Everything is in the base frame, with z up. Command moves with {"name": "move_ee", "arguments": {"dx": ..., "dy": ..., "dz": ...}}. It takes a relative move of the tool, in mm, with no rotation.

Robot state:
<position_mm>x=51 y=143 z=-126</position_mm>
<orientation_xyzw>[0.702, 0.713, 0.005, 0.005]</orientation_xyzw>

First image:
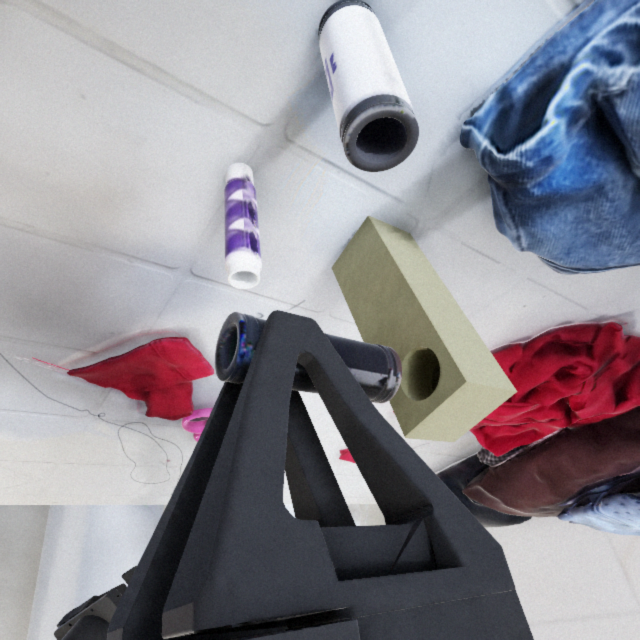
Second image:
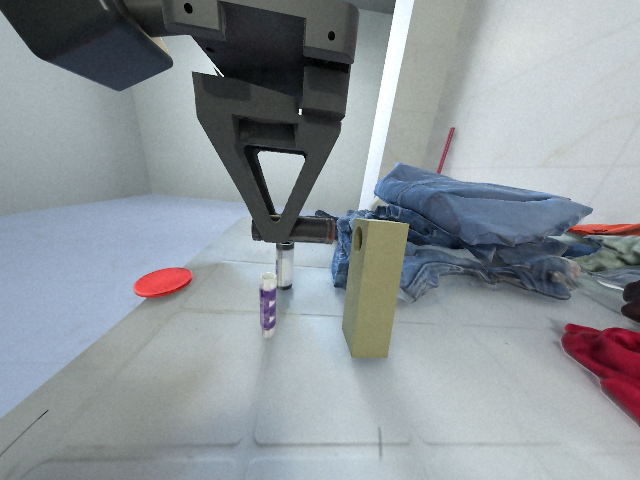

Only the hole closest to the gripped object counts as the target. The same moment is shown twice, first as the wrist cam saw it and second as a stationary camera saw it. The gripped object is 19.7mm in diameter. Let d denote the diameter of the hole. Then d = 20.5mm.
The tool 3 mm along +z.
{"name": "move_ee", "arguments": {"dx": 0, "dy": 0, "dz": 3}}
